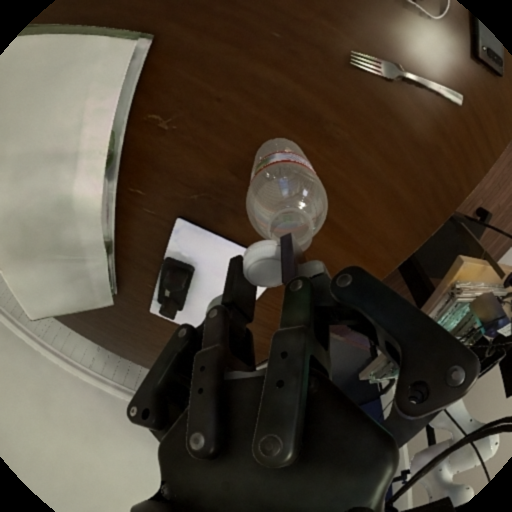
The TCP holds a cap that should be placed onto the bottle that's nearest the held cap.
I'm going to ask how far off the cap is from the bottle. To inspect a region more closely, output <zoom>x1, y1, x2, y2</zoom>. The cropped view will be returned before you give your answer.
<zoom>200, 170, 360, 330</zoom>
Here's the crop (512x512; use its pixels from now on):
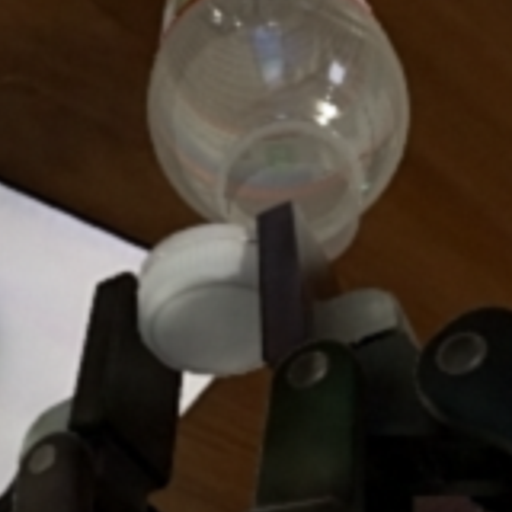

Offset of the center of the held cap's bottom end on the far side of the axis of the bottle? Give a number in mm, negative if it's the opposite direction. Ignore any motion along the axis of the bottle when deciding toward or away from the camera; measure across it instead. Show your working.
Leading end at (216, 282), bottle at (294, 219)
Gap along the axis ≈ 8.0 mm
Pushed straight on, it lands at (216, 256)
Its miss has a component of 32.6 px further from the camera
Scale that way ≈ 4.34 px/mm
Offset = 32.6 / 4.34 = 7.5 mm
Answer: 7.5

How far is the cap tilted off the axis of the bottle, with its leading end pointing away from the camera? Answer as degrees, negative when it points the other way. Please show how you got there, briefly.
If it were straight, the cap would be seen about 39° from end-on
It's seen about 46° from end-on
Its rear end leans 46 - 39 = 7° further from the camera, so its leading end points nearer to the camera
Answer: -7

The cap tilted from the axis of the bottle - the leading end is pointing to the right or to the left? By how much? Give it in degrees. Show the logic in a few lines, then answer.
Leading end at (216, 282)
10 mm back along its center line: (219, 323)
If it were straight, that would be at (215, 319)
The difference has a component of 3.0 px to the right
At about 5.79 px/mm, that's 3.0 / 5.79 = 0.5 mm
Its rear end leans asin(0.5 / 10) = 3° that way, so its leading end points to the left
Answer: 3° left

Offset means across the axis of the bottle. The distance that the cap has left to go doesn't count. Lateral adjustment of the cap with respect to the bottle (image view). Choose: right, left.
Right

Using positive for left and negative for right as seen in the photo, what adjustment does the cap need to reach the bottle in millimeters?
-15.0 mm
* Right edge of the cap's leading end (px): (294, 275)
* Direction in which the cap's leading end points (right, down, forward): [-0.01, -0.71, 0.71]
